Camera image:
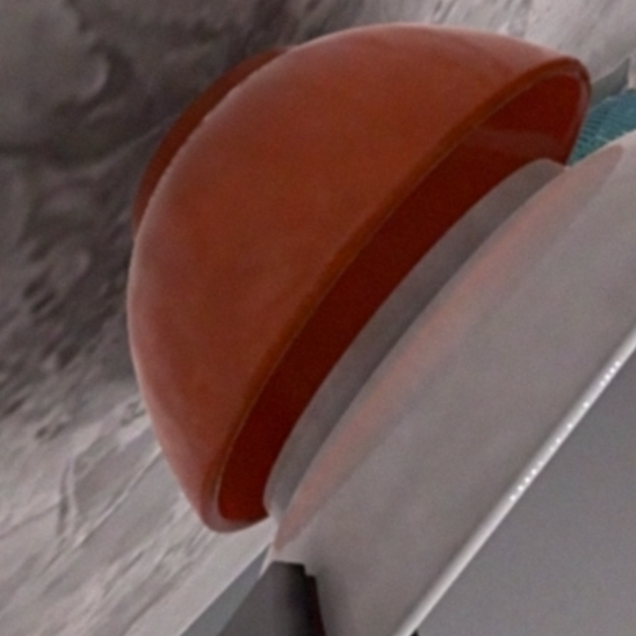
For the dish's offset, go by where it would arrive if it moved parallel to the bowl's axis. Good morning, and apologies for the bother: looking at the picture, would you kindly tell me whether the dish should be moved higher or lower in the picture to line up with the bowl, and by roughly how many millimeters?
Higher, by 4.9 mm
